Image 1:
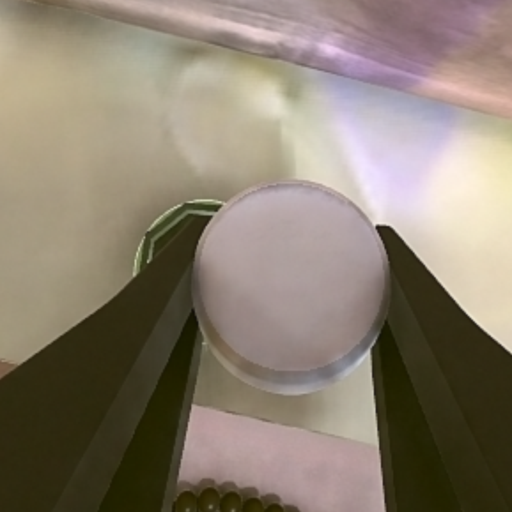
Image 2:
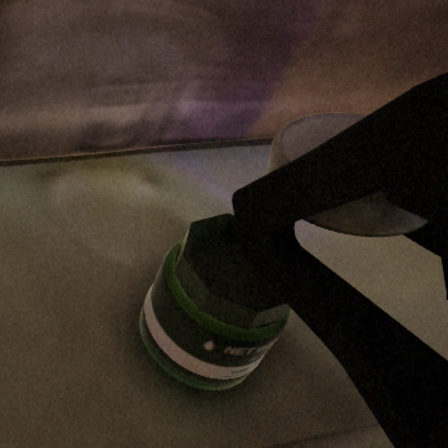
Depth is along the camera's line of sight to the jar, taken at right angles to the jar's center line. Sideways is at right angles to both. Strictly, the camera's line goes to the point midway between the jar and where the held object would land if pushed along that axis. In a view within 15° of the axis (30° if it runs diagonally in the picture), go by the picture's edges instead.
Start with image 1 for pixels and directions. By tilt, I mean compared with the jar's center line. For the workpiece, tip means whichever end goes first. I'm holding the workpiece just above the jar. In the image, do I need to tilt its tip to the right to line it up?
No

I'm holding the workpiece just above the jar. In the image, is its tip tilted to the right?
Yes

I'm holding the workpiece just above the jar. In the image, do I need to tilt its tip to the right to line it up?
No

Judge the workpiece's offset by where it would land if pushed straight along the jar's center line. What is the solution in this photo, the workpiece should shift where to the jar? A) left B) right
A

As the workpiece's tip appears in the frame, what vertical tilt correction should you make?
Tip tilted up

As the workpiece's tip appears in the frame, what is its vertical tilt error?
Tip tilted down

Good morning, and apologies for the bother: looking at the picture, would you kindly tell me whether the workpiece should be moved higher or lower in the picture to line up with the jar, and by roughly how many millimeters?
Higher, by 4.3 mm

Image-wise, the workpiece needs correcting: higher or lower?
Higher
